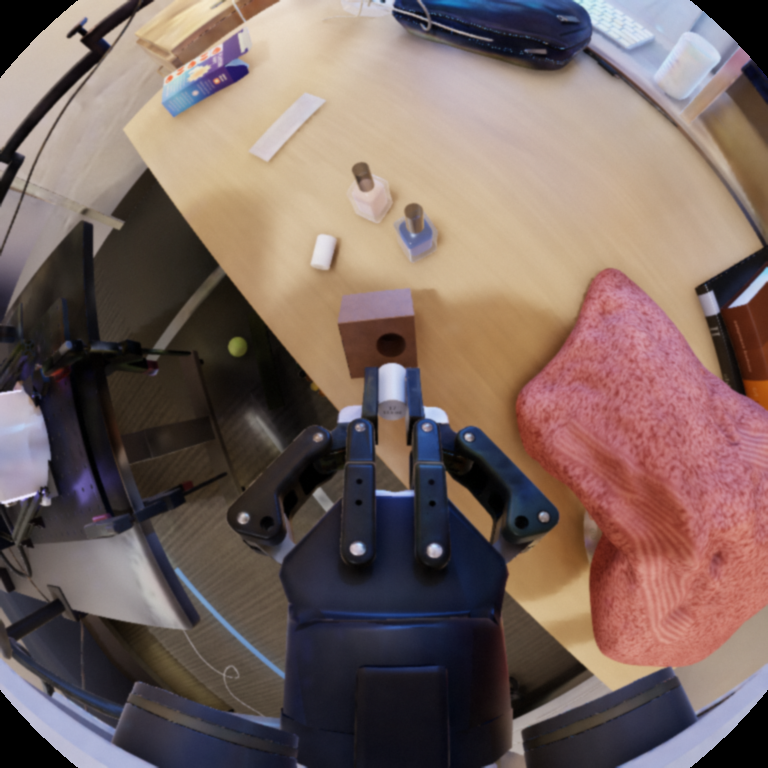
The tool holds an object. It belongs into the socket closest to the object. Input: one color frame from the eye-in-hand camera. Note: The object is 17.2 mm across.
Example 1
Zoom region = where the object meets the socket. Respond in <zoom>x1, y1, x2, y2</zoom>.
<zoom>340, 310, 450, 420</zoom>
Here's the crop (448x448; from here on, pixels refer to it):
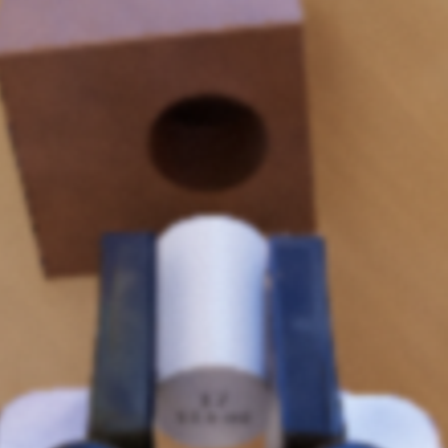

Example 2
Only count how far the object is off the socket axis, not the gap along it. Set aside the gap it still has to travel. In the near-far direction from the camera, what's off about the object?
It's too far from the camera.

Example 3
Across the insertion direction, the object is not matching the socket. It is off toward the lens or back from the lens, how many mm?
Back from the lens, 6.0 mm.

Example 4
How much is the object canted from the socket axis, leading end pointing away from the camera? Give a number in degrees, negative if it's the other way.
-1

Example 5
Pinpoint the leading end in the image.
[211, 261]

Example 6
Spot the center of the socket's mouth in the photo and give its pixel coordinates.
[208, 144]

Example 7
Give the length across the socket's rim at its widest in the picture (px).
122 px

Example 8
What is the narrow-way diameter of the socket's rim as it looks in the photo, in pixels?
97 px

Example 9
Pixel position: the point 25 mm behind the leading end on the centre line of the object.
[213, 395]

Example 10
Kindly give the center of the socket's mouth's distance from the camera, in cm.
20.4 cm

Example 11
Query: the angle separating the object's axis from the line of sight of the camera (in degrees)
43 degrees

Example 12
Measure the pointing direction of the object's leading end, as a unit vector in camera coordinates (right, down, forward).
[0.01, -0.70, 0.71]

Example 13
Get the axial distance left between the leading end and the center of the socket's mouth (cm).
1.93 cm

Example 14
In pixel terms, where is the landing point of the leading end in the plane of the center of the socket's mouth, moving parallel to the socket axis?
[207, 176]

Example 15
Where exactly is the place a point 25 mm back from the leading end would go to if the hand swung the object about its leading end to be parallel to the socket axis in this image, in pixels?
[216, 393]

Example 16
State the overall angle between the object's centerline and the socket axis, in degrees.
1 degree
